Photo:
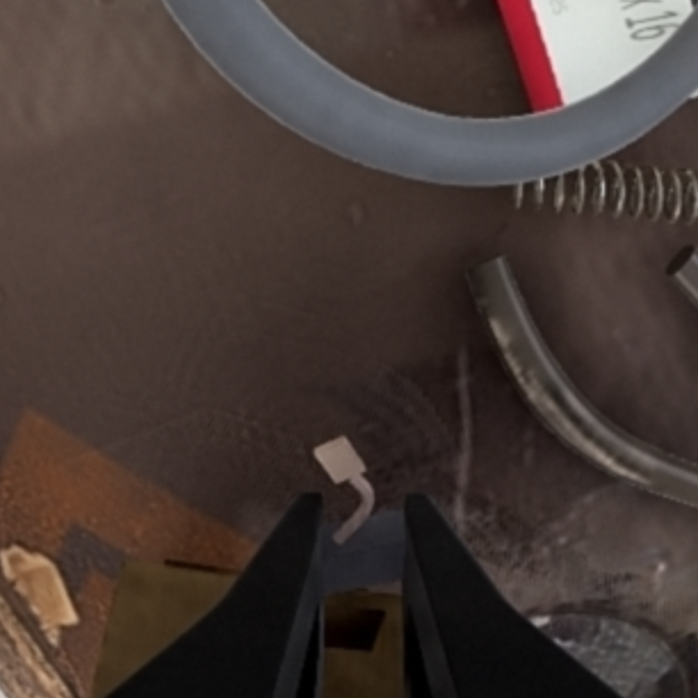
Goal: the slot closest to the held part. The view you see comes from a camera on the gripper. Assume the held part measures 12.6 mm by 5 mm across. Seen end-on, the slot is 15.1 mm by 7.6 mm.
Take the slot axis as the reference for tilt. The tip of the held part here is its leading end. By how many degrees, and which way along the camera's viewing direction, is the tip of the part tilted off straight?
5° away from the camera
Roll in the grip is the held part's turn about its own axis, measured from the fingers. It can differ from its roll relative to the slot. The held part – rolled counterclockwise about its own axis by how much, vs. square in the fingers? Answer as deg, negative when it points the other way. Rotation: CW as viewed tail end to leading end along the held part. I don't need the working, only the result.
+12
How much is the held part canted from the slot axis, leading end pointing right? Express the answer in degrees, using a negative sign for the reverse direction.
+9
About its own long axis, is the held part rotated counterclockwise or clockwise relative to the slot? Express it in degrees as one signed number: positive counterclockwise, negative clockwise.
+14
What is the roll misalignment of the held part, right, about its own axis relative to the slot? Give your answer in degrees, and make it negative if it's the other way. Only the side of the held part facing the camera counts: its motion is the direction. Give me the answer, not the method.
+14
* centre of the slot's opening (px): (335, 626)
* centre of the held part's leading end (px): (363, 573)
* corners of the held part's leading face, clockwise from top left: (315, 566), (402, 549), (411, 579), (321, 596)
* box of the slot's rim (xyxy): [283, 600, 385, 652]
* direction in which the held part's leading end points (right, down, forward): [0.04, 0.78, 0.63]
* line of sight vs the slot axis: 31°
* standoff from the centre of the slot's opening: 15 mm
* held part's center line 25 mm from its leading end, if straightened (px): (396, 453)
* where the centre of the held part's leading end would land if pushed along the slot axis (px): (347, 628)
